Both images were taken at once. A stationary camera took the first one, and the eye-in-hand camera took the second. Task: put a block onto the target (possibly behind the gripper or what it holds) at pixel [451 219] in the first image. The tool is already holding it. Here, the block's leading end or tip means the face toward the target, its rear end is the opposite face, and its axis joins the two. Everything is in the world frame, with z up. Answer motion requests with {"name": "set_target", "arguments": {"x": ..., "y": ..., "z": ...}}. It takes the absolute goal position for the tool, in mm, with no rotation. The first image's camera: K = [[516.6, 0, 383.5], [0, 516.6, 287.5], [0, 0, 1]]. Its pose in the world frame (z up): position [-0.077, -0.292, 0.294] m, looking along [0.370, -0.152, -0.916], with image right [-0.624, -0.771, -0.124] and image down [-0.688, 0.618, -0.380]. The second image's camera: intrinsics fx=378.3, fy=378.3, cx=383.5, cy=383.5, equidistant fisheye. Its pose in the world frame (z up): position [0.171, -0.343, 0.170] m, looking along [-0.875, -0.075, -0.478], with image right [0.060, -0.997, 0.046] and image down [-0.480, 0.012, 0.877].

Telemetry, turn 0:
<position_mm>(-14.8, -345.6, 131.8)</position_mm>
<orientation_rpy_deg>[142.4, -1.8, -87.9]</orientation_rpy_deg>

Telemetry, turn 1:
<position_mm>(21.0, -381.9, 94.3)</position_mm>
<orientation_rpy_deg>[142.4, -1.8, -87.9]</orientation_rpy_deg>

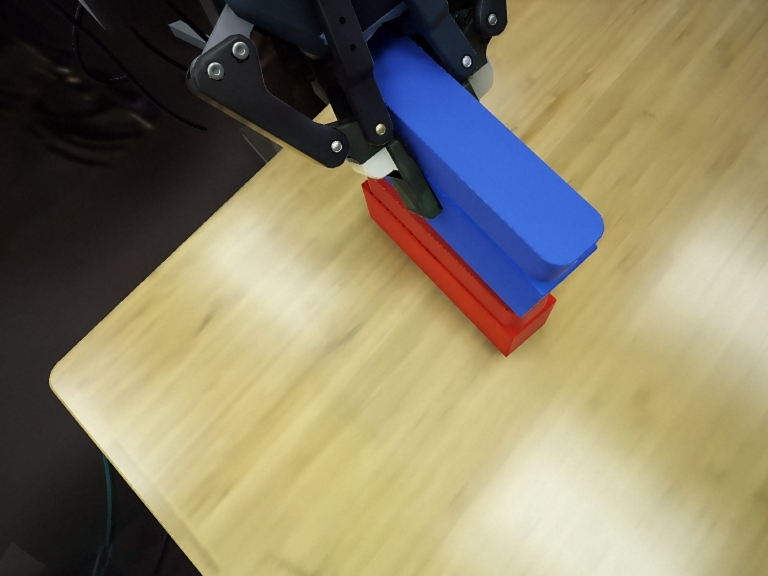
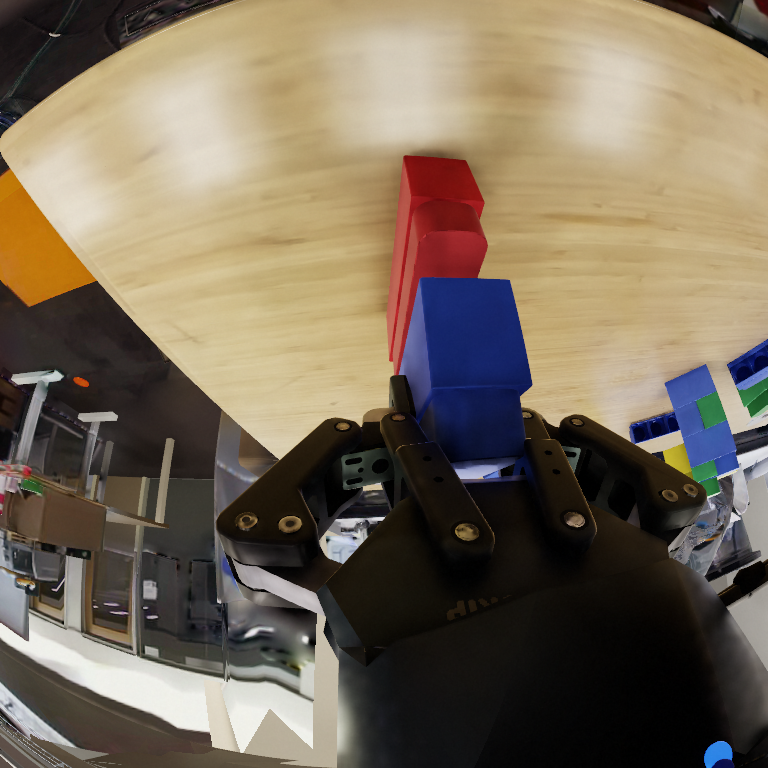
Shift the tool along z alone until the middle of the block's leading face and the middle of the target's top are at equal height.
{"name": "set_target", "arguments": {"x": 21.0, "y": -381.9, "z": 78.2}}

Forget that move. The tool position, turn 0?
(-14.8, -345.6, 131.8)
